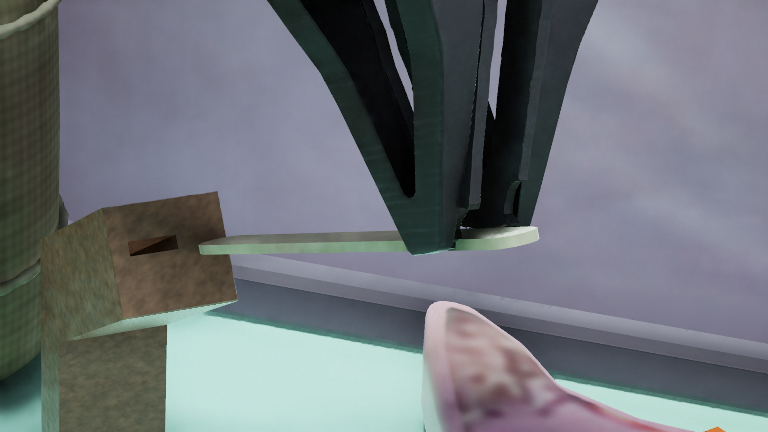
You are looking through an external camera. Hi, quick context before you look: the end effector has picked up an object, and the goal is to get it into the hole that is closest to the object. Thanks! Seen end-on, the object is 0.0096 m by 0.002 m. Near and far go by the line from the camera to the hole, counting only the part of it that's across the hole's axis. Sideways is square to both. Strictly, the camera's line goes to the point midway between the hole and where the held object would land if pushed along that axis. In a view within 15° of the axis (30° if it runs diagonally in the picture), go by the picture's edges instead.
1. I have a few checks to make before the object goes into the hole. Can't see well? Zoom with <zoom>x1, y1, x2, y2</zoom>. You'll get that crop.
<zoom>80, 70, 370, 360</zoom>
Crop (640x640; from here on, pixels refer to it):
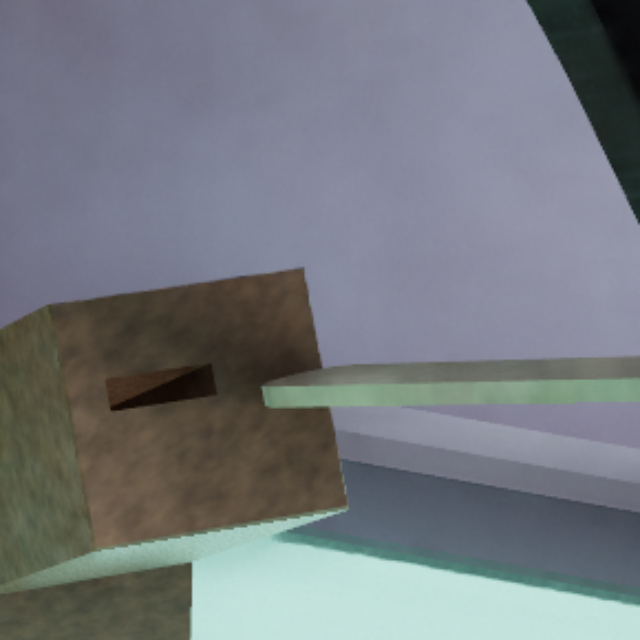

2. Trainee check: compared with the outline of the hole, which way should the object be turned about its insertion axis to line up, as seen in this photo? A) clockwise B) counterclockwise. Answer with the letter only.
A

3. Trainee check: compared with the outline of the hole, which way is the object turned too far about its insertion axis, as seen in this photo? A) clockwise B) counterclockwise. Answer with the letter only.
B

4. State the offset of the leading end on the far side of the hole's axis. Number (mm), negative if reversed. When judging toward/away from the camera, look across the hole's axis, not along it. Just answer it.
11.7

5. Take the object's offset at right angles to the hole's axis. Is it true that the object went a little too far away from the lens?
Yes

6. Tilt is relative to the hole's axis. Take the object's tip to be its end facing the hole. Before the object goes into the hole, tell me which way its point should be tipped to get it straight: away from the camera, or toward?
Away

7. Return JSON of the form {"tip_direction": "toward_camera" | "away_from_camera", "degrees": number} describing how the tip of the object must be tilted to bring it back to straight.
{"tip_direction": "away_from_camera", "degrees": 5.6}

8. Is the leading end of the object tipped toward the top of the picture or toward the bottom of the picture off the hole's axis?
Up

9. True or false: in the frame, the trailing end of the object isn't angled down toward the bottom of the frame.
False

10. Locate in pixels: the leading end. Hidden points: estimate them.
(289, 386)

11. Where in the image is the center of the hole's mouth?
(161, 387)

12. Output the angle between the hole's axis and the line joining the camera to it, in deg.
19.9 deg

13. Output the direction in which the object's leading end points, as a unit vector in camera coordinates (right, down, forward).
[-0.54, 0.02, 0.84]

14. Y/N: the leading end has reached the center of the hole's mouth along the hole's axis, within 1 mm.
Yes

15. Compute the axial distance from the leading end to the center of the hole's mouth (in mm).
0.5 mm

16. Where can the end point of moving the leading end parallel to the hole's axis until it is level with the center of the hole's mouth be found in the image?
(287, 387)

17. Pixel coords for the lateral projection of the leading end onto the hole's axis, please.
(162, 386)
